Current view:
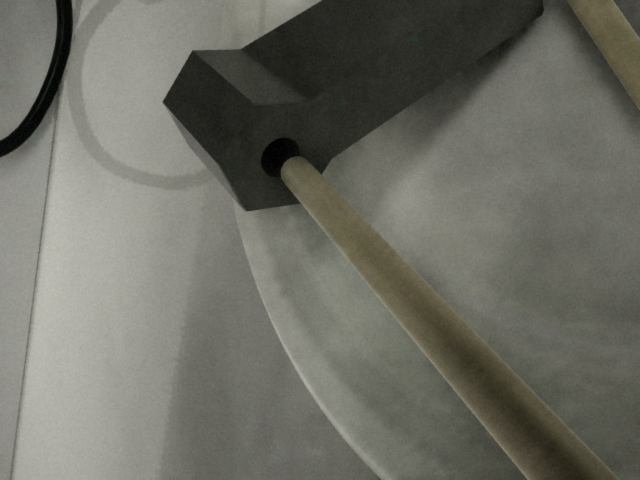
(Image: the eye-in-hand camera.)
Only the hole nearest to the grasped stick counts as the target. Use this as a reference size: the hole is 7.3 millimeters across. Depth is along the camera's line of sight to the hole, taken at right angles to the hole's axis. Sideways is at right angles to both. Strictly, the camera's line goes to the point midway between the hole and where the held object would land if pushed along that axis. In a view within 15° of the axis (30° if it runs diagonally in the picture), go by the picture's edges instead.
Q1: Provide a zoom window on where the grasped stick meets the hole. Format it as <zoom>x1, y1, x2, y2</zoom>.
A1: <zoom>260, 90, 440, 270</zoom>
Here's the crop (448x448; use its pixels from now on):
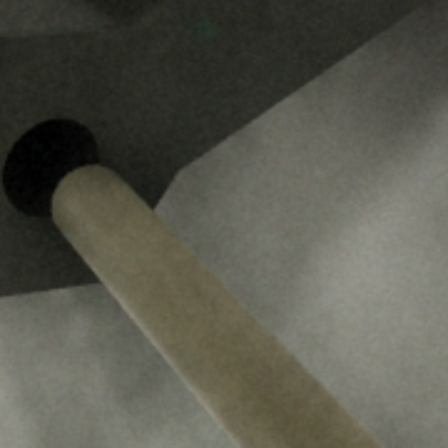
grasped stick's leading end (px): [87, 200]
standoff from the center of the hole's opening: 1.2 mm
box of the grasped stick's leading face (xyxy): [49, 162, 125, 238]
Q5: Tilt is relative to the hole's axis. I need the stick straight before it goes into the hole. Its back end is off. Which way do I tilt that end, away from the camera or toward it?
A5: Away from the camera.
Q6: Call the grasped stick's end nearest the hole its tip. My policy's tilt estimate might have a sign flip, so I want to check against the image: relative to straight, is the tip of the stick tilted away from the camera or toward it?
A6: The tip is tilted away from the camera.
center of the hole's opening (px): [51, 168]
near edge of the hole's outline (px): [18, 137]
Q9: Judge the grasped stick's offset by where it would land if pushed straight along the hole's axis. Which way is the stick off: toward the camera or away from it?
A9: Away from the camera, 3.2 mm.
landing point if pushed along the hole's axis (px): [79, 193]
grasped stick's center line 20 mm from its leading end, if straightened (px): [237, 341]
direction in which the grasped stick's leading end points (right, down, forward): [-0.33, -0.42, 0.84]
